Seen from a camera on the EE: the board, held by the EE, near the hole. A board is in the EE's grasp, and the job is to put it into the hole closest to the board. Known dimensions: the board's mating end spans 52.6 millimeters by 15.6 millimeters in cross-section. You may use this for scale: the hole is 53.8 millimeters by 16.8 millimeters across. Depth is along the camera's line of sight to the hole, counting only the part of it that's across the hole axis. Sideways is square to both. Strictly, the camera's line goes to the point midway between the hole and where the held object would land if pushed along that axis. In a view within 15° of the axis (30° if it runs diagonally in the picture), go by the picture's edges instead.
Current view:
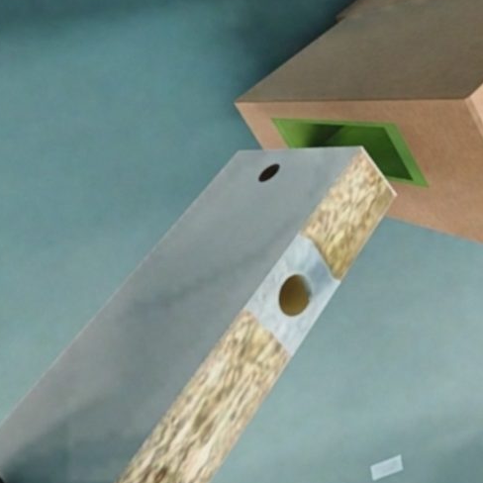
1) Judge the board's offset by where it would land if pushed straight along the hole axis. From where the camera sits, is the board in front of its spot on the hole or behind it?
in front

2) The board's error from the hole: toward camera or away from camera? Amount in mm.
Toward camera, 9 mm.

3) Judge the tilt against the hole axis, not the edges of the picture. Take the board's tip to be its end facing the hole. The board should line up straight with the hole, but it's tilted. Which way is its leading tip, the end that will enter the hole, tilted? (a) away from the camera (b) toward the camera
a

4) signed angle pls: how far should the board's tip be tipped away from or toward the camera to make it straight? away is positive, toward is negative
-5°

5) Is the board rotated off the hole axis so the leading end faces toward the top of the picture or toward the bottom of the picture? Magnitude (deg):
10° up
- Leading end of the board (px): [306, 169]
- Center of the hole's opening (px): [336, 146]
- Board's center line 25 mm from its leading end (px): [251, 241]
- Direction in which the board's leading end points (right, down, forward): [0.60, -0.67, 0.44]
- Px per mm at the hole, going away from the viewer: 1.5
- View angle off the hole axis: 65°
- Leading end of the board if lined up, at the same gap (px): [299, 179]
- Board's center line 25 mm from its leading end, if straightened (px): [236, 229]
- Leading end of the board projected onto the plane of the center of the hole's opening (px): [345, 135]
